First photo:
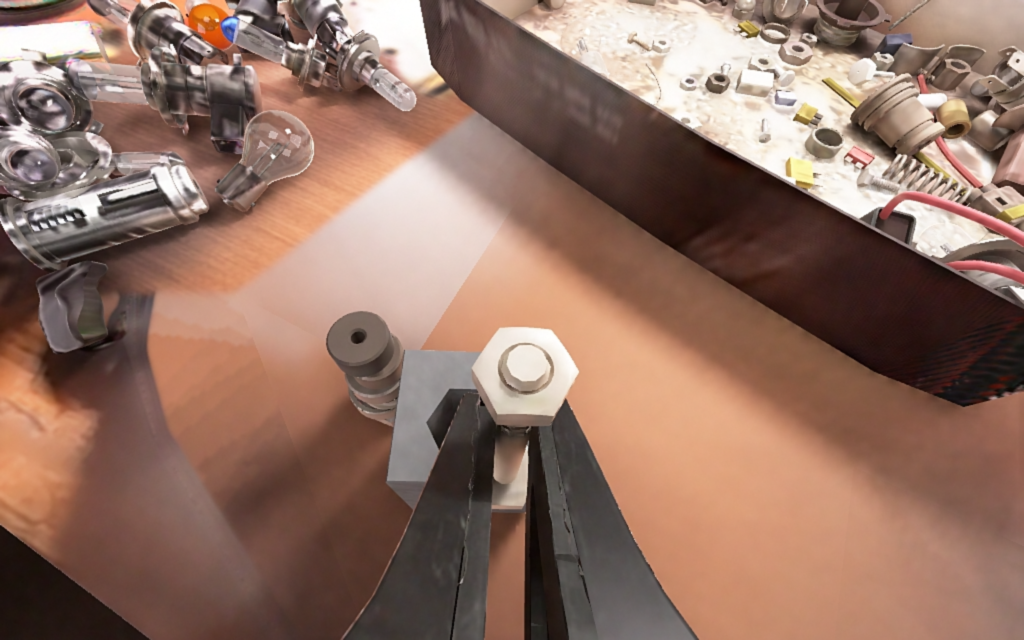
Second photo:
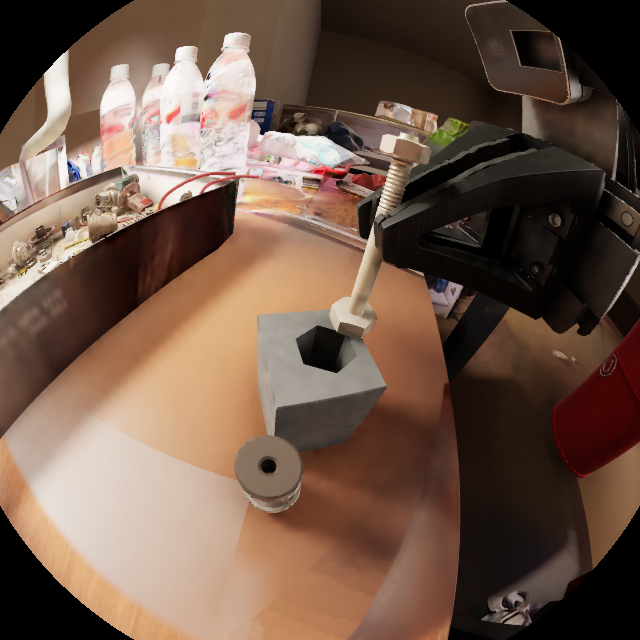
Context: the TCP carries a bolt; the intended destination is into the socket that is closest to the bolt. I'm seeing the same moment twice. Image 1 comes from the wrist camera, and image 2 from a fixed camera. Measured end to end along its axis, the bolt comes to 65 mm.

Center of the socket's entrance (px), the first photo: [467, 423]
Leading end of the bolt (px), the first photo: [503, 476]
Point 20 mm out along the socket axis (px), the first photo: [464, 396]
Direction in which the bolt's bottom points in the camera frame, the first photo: [-0.06, 0.49, 0.87]
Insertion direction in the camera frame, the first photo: [-0.05, 0.49, 0.87]
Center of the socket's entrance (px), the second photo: [326, 347]
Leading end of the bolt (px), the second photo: [351, 323]
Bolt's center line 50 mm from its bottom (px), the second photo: [394, 188]
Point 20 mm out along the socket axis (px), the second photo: [340, 300]
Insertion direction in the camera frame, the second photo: [-0.17, 0.72, 0.68]
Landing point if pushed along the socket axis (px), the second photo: [350, 323]
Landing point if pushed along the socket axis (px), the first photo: [503, 476]

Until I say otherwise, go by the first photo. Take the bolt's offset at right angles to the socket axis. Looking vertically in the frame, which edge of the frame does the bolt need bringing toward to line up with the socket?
The top edge

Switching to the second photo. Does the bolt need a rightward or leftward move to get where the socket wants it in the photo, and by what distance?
Leftward, 5.4 mm

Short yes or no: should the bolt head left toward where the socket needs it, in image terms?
Yes
